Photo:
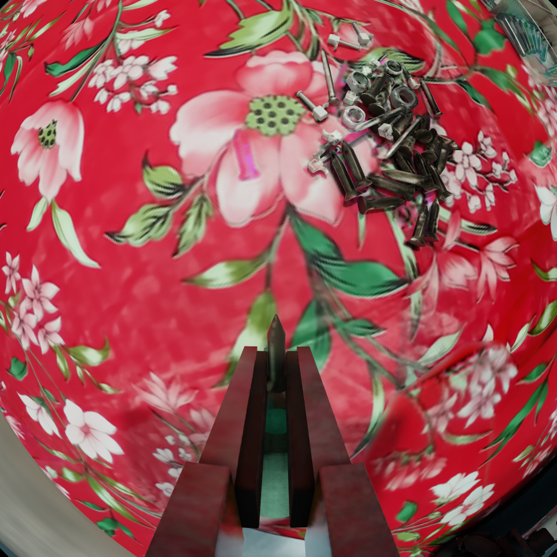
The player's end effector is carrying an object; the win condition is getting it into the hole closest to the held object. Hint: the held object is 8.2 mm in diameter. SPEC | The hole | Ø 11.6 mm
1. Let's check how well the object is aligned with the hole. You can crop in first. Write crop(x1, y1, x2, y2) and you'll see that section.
crop(170, 250, 410, 490)
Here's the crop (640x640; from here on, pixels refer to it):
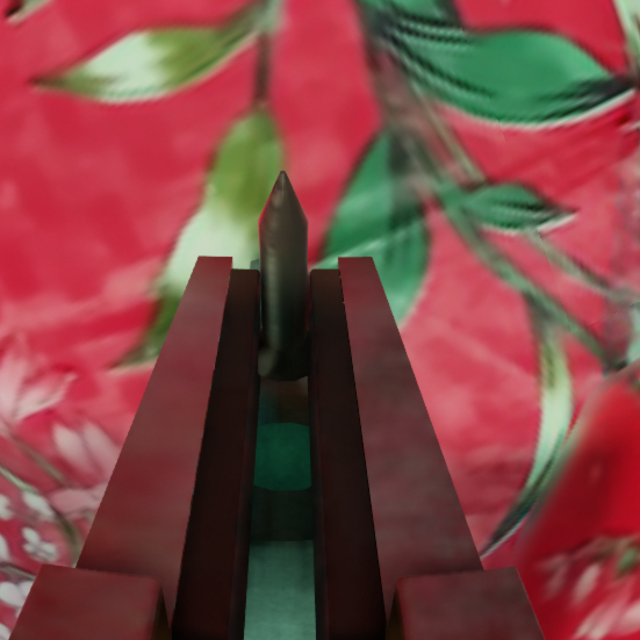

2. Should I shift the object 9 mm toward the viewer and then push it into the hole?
Not yet. Swing the object's back end 20 deg away from the viewer, pivoting on its leading end. Then make that move, and slide it straight in.

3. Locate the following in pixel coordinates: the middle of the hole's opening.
(284, 454)

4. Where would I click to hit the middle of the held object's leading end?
(284, 352)

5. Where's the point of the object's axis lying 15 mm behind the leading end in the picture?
(283, 250)

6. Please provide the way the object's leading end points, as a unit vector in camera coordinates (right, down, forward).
[0.00, 0.89, 0.46]

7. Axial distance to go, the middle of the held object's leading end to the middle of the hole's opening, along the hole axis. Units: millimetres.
7 mm

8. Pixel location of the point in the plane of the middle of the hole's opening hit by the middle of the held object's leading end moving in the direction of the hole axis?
(283, 404)
